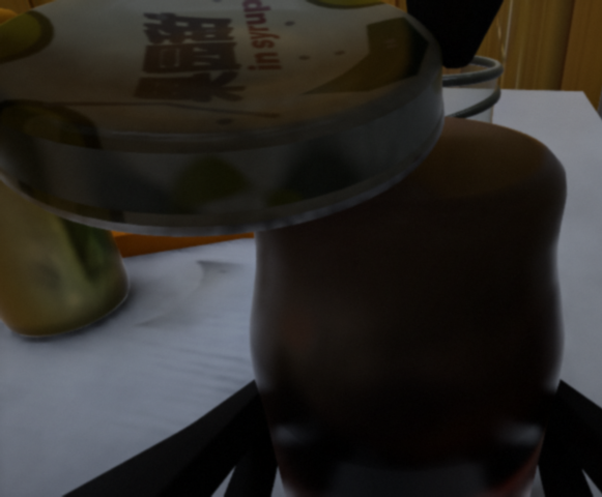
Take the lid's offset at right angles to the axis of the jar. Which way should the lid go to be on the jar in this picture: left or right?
right

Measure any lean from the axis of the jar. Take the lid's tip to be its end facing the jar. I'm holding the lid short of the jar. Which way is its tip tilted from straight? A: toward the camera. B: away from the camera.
B

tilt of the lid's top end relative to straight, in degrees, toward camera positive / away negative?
+14.0°

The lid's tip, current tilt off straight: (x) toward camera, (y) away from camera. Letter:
y

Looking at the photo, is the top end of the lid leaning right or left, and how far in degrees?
Right, 2.3°

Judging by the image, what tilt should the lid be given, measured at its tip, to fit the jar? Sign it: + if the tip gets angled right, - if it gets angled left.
2.3°

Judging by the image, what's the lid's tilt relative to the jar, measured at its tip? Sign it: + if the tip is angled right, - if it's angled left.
-2.3°

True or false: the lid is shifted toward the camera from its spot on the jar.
True

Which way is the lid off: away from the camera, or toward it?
toward

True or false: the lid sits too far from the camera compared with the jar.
False
